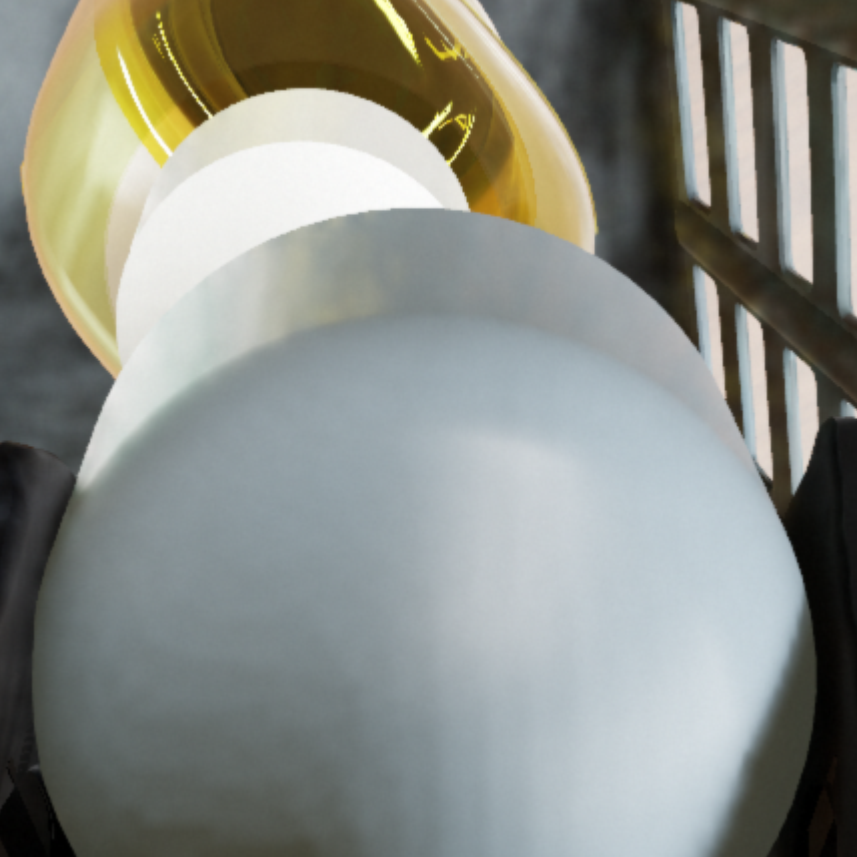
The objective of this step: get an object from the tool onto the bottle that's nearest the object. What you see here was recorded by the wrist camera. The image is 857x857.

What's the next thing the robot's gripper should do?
Move the object 0.72 cm to the left and 0.27 cm toward the bottom of the picture. Then slide it straight on.
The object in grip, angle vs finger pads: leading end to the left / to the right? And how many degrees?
Left, 2 degrees
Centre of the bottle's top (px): (299, 331)
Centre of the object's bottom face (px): (413, 538)
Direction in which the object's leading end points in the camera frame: [0.02, -0.36, 0.93]
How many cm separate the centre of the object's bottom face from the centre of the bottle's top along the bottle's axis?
Unclear when looking along the axis: probably 4.70 to 6.40 cm. A look from the side would settle it.
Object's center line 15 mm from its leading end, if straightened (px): (421, 657)
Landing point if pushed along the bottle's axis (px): (396, 296)
